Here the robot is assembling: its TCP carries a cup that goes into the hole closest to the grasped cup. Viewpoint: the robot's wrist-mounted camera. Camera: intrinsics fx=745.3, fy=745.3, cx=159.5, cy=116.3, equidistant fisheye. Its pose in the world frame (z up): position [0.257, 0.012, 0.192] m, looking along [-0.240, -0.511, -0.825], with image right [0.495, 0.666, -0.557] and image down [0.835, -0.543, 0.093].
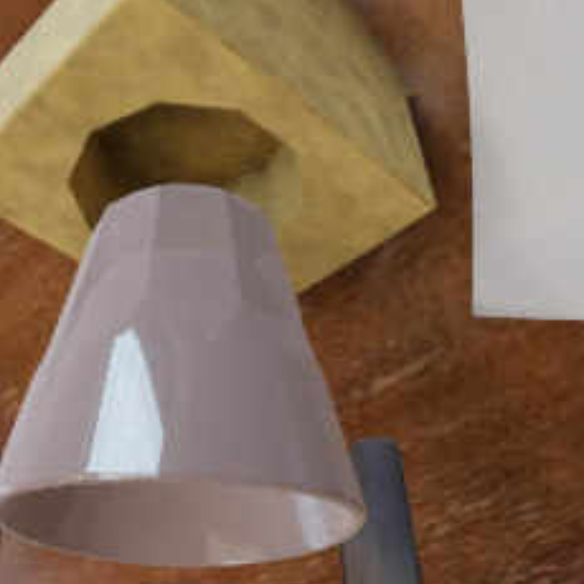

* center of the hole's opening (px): (186, 193)
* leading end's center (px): (184, 239)
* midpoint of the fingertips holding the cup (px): (176, 438)
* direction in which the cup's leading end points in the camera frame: [0.04, -0.70, 0.71]
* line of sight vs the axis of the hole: 46°
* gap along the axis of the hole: 10 mm
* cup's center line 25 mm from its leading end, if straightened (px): (178, 348)
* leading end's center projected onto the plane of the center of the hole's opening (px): (186, 200)
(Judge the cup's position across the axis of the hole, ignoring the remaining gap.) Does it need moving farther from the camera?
No.
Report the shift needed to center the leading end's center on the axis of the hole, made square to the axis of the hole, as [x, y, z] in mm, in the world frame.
[-1.0, 1.4, 1.0]
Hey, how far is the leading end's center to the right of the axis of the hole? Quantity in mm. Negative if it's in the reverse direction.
0
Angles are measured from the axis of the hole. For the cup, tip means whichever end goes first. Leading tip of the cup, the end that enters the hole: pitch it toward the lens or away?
Away
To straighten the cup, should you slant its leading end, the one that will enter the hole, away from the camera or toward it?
away
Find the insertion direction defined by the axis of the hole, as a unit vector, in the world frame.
[-0.69, 0.00, -0.72]
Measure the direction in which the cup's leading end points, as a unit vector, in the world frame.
[-0.74, 0.05, -0.67]
